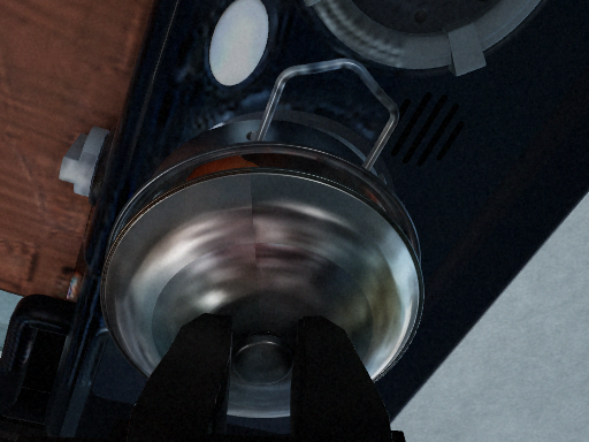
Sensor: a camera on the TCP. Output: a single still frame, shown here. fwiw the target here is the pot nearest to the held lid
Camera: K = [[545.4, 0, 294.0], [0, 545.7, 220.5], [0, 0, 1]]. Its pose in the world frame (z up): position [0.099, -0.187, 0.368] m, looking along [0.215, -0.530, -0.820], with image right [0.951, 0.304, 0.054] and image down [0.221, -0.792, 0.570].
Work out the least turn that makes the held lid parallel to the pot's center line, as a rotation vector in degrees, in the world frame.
[2, 2, 0]

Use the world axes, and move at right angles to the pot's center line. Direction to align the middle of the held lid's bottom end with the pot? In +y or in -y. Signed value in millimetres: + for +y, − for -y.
-1.8

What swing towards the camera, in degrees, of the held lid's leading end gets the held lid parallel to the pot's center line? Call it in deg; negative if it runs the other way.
3

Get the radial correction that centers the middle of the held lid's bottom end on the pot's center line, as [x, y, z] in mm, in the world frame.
[1.3, -1.8, 0.0]

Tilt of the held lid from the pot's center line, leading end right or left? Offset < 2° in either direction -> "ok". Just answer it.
ok

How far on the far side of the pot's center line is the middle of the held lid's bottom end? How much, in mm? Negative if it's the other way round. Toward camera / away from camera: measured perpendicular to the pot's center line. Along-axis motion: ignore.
-2.1

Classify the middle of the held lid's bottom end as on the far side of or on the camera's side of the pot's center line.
Camera's side

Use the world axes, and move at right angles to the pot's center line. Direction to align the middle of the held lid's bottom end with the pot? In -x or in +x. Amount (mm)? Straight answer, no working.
+x, 1.3 mm
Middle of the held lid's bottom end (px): [263, 307]
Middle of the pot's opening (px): [265, 281]
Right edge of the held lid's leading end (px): [420, 306]
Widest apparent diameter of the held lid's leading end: 319 px
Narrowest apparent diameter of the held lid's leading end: 247 px
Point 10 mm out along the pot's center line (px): [266, 303]
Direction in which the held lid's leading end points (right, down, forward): [-0.03, -0.53, 0.85]
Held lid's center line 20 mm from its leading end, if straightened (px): [264, 358]
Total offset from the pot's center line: 2.2 mm
